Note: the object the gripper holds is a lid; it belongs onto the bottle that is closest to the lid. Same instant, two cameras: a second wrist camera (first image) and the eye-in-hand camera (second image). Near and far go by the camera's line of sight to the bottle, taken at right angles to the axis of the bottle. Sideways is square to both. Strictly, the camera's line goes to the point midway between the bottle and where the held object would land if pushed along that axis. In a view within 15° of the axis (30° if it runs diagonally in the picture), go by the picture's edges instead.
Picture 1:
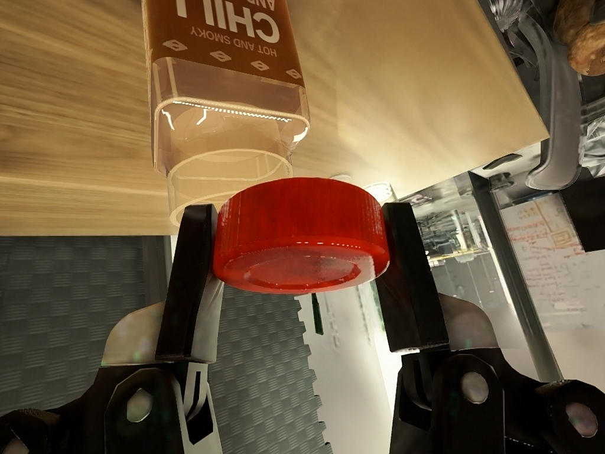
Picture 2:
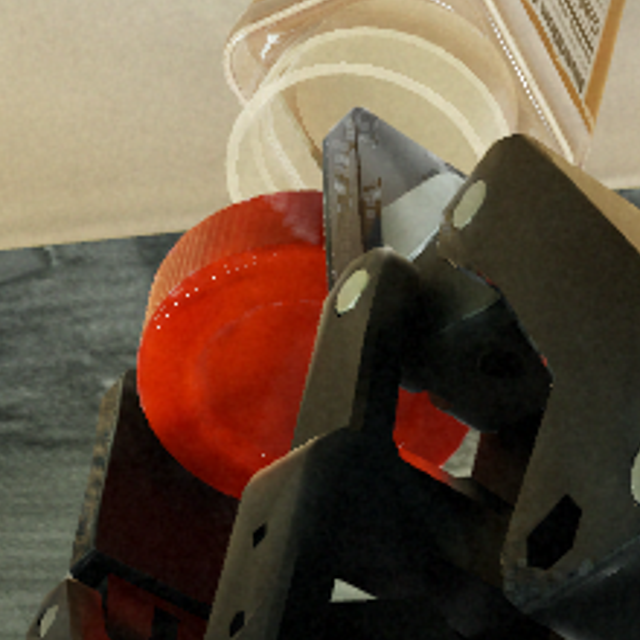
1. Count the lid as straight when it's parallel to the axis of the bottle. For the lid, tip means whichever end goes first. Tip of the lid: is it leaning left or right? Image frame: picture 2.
Left.
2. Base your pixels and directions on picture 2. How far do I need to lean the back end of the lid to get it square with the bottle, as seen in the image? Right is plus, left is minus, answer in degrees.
-13°
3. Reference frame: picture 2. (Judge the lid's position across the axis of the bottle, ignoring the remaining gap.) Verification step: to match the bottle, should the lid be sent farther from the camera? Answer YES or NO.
NO
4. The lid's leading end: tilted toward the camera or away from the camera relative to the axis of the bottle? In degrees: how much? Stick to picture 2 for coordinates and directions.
away, 6°
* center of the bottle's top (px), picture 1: (238, 214)
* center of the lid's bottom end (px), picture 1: (300, 223)
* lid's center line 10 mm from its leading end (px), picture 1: (302, 258)
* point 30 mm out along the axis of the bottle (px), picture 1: (253, 319)
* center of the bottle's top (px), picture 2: (360, 189)
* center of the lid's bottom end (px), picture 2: (312, 326)
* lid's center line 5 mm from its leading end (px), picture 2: (311, 348)
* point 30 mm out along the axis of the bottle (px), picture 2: (294, 319)
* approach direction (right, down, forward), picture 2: [0.30, -0.55, 0.78]
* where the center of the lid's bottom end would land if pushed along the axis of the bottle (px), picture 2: (327, 294)
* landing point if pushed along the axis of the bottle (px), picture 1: (295, 197)
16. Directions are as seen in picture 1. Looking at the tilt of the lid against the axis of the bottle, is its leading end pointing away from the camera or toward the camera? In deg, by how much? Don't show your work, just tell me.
away, 12°
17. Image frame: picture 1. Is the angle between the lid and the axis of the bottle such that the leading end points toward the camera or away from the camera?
away
